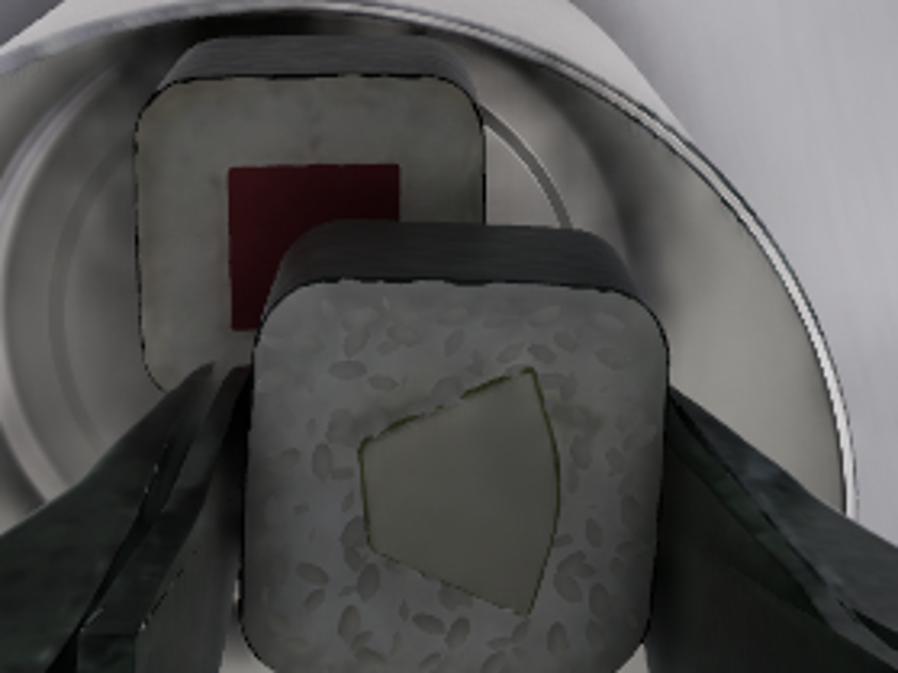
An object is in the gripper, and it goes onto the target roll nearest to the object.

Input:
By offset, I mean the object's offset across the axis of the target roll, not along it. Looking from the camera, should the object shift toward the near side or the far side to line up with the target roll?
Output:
Near side
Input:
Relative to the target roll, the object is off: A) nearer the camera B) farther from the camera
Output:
B
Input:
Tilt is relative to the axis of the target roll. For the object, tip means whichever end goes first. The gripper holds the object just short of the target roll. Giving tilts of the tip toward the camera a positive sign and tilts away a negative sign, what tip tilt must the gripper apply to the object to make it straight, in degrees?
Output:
+5°
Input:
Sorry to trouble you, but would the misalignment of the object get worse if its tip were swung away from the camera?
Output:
Yes
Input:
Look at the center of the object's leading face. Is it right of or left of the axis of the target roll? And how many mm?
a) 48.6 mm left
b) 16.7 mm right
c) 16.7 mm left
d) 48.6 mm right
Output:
b
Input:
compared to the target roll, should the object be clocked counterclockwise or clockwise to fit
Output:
counterclockwise
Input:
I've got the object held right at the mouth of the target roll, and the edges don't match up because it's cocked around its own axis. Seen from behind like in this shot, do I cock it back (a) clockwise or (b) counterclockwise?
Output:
b
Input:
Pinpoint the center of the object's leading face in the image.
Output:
(449, 395)
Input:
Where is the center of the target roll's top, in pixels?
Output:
(311, 245)
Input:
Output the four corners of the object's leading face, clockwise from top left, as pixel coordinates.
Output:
(278, 212), (636, 227), (612, 570), (259, 565)
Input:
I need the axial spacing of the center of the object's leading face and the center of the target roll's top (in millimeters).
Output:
11.8
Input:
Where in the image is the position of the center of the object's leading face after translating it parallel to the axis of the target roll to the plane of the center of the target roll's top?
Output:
(445, 350)
